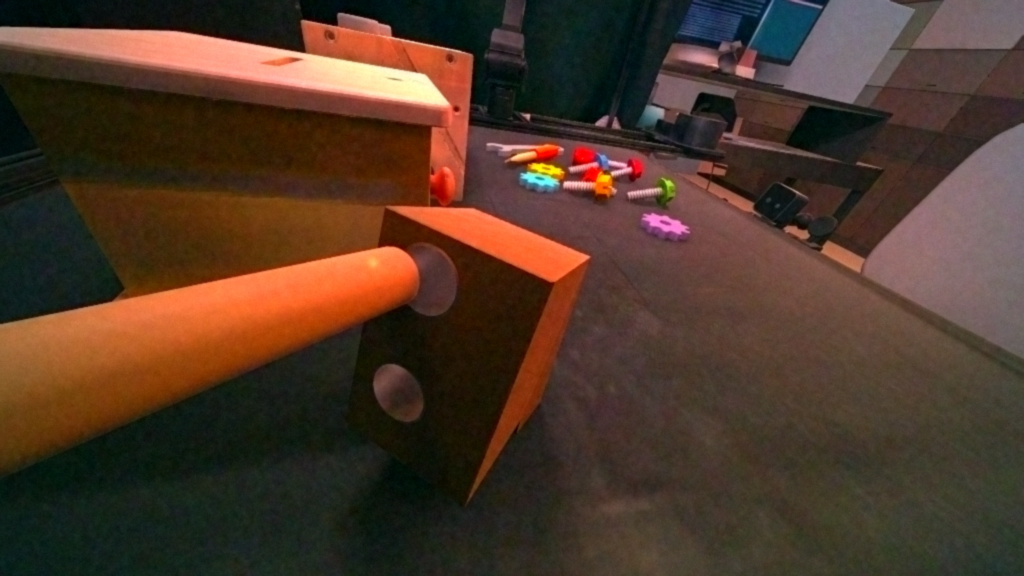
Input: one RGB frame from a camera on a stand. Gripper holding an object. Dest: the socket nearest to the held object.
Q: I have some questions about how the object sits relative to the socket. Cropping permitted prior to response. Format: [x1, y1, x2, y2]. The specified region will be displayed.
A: [130, 30, 550, 450]
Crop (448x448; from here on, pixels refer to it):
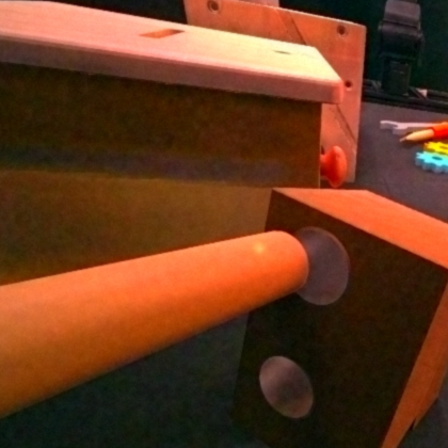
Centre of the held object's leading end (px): [288, 260]
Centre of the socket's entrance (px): [315, 268]
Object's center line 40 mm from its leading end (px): [78, 329]
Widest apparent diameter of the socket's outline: 77 px
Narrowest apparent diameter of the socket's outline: 61 px
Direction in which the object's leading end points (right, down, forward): [0.42, -0.27, 0.87]
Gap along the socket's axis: 1 mm
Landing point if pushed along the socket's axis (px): [293, 259]
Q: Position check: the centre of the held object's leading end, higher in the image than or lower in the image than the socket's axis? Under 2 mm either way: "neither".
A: Higher
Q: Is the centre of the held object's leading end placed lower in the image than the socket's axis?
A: No
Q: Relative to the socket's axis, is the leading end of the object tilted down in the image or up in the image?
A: Up
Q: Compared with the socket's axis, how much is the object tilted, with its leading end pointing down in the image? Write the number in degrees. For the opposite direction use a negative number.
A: -3
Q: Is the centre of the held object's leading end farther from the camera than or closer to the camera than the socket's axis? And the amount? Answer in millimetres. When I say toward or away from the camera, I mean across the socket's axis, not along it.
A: Farther, 6 mm
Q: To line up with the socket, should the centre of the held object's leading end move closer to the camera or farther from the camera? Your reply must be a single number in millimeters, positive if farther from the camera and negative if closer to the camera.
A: -6
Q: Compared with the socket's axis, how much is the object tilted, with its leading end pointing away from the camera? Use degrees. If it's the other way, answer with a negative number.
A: -3
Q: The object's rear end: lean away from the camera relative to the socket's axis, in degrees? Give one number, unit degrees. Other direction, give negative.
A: 3
